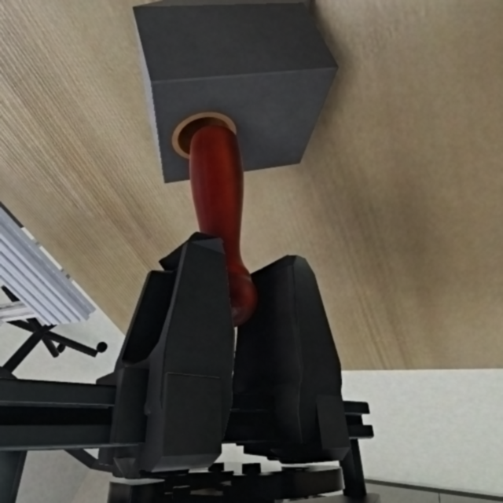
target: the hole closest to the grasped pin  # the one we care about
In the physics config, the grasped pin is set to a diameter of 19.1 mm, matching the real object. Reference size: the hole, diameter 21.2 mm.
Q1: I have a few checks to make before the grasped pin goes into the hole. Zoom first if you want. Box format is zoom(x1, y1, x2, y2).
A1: zoom(130, 40, 360, 270)
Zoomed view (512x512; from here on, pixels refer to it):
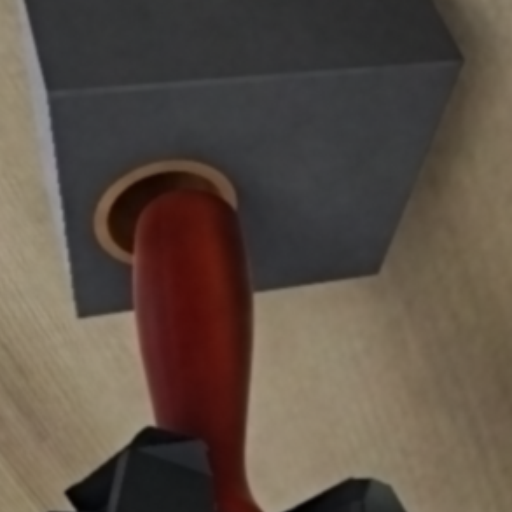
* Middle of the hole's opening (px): (166, 217)
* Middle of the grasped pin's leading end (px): (189, 229)
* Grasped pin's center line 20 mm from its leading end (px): (195, 318)
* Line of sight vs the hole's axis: 48°
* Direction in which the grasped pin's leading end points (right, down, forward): [-0.10, -0.85, 0.52]
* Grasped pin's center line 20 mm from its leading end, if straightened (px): (219, 325)
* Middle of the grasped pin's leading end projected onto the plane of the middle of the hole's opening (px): (179, 198)
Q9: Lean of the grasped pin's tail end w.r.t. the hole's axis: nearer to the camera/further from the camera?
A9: Nearer
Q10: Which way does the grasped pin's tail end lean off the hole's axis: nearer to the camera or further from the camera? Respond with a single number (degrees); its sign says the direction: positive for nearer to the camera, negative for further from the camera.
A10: 9
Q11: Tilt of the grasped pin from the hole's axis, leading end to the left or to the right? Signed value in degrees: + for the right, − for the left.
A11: 10
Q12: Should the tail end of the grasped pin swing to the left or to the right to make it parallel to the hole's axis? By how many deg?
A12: 10° right
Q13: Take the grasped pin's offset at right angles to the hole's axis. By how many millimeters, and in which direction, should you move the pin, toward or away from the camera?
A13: 3.6 mm away from the camera
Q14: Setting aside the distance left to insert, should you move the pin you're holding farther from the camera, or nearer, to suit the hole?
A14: Farther
